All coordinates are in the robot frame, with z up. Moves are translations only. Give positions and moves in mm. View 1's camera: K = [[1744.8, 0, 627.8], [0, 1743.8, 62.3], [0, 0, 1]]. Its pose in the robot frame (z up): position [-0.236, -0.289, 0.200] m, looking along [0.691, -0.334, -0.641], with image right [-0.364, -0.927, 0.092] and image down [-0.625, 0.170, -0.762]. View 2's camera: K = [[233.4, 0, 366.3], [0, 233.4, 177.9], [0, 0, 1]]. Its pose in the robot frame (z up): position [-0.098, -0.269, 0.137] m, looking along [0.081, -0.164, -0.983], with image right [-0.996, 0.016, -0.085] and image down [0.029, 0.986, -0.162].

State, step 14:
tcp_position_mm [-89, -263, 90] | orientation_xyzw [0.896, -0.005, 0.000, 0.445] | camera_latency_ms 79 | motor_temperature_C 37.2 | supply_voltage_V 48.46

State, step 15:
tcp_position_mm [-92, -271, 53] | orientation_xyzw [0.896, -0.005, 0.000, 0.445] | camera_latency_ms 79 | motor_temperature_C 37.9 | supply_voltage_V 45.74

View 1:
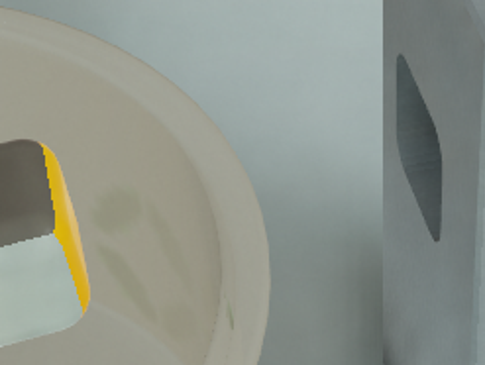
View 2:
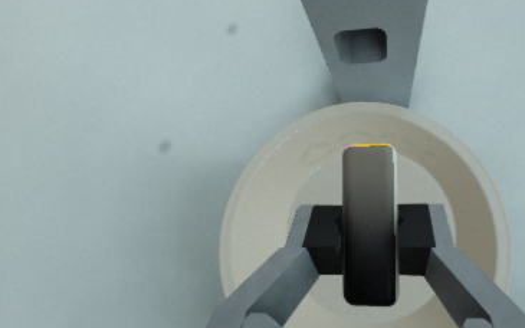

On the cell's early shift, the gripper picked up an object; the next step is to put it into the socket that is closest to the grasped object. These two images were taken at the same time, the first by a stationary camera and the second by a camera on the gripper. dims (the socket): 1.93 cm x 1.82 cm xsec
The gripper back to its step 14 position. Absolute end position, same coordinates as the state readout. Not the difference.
[-89, -263, 90]
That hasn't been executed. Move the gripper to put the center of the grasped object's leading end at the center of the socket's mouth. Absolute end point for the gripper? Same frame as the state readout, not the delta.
[-89, -311, 52]
